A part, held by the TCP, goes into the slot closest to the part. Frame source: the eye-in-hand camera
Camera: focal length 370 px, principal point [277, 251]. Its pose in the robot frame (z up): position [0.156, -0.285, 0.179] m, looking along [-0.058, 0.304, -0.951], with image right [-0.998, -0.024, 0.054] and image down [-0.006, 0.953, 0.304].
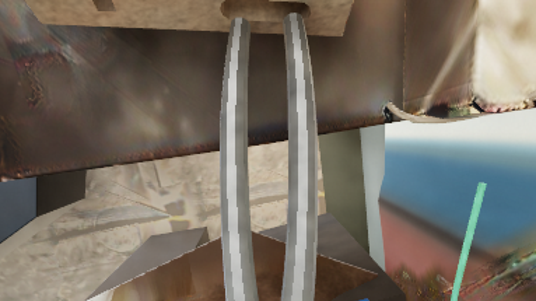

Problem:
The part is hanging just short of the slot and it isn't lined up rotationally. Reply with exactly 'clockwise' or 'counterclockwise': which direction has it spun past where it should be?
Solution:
counterclockwise
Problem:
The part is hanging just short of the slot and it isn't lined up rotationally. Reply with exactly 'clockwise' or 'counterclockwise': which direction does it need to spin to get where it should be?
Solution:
clockwise
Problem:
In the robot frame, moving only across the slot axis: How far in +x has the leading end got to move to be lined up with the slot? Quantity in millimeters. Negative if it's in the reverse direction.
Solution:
0.3
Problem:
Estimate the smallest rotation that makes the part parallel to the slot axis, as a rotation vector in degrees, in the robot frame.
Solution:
[-3, 0, 0]
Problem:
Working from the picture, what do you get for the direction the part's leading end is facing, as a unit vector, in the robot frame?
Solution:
[0.01, -0.87, -0.50]
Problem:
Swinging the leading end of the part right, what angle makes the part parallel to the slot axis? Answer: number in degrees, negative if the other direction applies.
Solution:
1
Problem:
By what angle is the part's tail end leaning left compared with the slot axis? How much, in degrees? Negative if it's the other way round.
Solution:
-1
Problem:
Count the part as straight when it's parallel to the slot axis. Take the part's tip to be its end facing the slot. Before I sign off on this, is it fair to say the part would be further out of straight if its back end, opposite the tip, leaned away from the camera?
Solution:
No
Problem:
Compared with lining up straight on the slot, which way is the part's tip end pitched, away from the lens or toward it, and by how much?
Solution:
Away from the lens, 3°
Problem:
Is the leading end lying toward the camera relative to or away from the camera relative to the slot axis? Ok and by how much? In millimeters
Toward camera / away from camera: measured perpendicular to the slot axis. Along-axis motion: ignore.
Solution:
Away, 0.1 mm
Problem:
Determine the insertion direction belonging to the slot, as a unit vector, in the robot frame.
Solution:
[0.00, -0.90, -0.45]
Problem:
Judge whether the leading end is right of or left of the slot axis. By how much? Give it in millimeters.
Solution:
Right, 0.3 mm
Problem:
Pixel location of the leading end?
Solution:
[266, 22]
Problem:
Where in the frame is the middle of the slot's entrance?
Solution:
[265, 11]
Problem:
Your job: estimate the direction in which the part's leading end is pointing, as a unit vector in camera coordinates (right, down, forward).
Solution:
[-0.01, -0.98, 0.21]
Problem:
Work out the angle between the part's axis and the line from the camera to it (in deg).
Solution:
46 deg
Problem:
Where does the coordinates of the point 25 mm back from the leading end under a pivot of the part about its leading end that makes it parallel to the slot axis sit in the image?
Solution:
[266, 89]
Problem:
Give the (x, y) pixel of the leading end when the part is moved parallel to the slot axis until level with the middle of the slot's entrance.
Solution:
[266, 11]
